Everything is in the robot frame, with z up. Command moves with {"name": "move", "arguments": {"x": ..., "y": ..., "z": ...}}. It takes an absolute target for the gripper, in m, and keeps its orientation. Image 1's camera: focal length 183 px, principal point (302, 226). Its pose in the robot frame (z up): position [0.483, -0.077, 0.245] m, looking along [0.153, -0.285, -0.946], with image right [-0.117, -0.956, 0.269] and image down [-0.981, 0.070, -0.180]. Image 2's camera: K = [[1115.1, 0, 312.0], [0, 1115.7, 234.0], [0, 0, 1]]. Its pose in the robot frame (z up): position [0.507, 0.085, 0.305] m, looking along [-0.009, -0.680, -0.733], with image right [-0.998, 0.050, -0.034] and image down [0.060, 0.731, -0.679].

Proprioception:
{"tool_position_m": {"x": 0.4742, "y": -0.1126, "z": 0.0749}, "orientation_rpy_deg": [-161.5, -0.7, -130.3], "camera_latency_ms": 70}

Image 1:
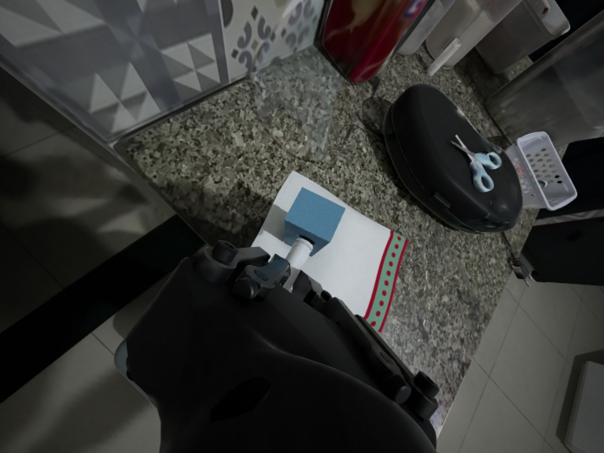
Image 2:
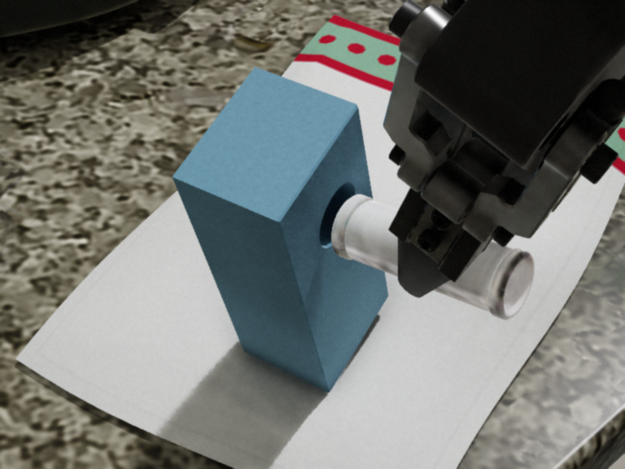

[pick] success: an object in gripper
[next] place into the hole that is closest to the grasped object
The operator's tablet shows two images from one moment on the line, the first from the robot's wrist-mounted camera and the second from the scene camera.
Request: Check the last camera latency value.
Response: 70 ms
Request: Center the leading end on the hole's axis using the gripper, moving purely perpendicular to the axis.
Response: {"name": "move", "arguments": {"x": 0.4751, "y": -0.1113, "z": 0.0787}}
